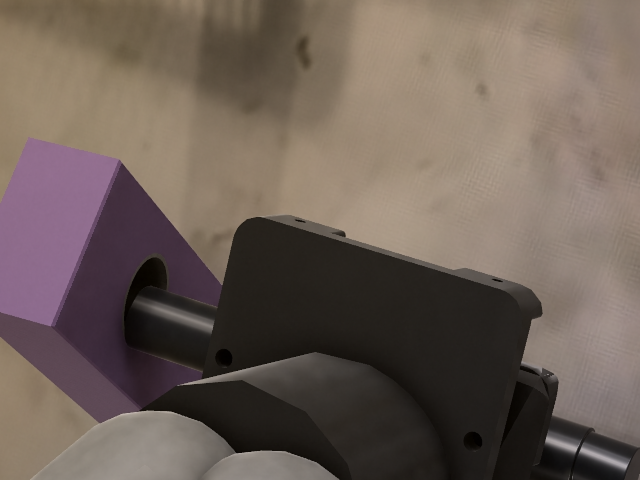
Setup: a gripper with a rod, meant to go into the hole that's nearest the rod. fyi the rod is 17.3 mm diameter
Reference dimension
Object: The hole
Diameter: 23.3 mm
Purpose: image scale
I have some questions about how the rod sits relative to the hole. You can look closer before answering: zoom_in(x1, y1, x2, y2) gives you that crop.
zoom_in(40, 210, 260, 430)
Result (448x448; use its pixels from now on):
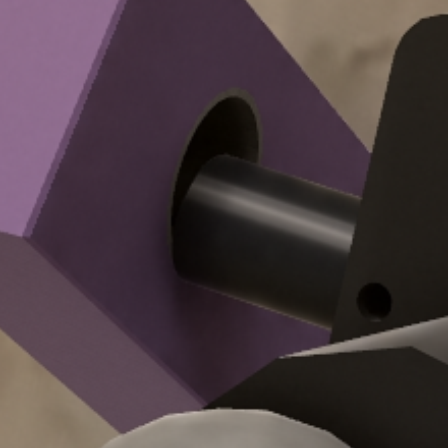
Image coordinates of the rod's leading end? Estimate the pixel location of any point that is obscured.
(206, 218)
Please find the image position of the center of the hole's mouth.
(215, 183)
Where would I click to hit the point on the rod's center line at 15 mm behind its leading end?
(306, 251)
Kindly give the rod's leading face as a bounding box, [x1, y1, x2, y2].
[171, 154, 240, 281]
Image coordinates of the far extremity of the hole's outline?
(251, 193)
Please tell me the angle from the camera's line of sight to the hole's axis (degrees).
65 degrees
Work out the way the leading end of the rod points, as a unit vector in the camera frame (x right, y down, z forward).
[-0.89, -0.27, 0.37]
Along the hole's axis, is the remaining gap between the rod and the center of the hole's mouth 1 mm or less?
Yes
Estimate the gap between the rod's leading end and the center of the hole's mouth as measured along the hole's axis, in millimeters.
0.8 mm
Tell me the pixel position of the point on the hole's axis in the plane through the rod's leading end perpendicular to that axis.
(221, 185)
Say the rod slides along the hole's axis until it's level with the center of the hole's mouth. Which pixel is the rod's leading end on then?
(200, 216)
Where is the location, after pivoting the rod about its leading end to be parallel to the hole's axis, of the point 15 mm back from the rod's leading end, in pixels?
(308, 246)
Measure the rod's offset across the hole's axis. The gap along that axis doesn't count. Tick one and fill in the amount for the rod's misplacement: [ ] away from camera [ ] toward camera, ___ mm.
Toward camera, 1.7 mm
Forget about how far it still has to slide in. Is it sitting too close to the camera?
Yes
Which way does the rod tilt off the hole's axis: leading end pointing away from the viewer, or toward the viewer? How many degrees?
Away, 1 degree
